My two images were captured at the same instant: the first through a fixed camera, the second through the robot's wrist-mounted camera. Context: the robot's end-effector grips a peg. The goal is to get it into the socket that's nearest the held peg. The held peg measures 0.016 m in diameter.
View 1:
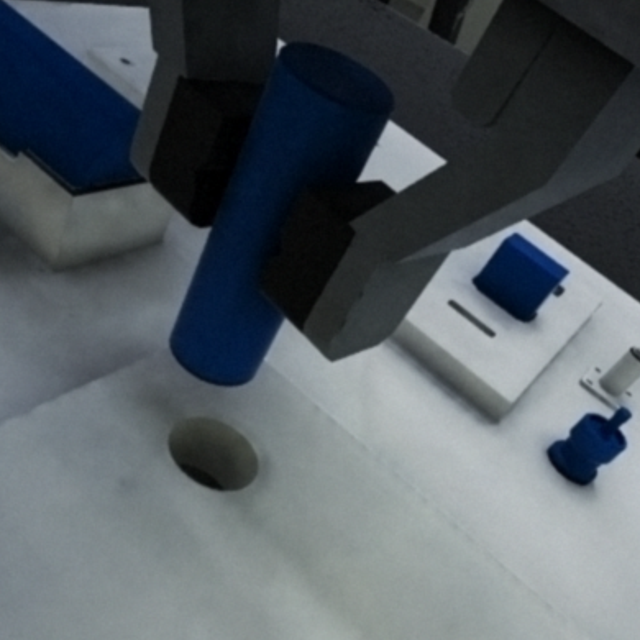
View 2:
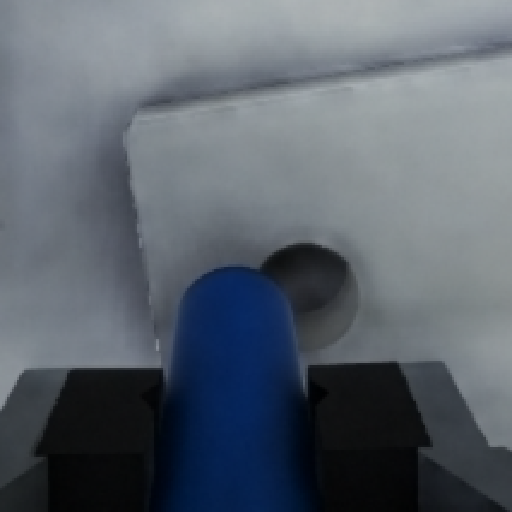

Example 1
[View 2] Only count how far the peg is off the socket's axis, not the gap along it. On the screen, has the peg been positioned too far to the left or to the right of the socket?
It has been positioned too far to the left.
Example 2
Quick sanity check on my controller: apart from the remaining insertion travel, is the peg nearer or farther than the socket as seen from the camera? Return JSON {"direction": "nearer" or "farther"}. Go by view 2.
{"direction": "nearer"}
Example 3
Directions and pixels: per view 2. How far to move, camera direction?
3 mm away from the camera.
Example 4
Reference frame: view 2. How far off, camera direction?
3 mm too close to the camera.
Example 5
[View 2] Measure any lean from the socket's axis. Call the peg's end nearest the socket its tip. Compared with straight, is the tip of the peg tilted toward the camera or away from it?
The tip is tilted 4° toward the camera.
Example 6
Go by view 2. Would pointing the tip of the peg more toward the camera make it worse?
Yes
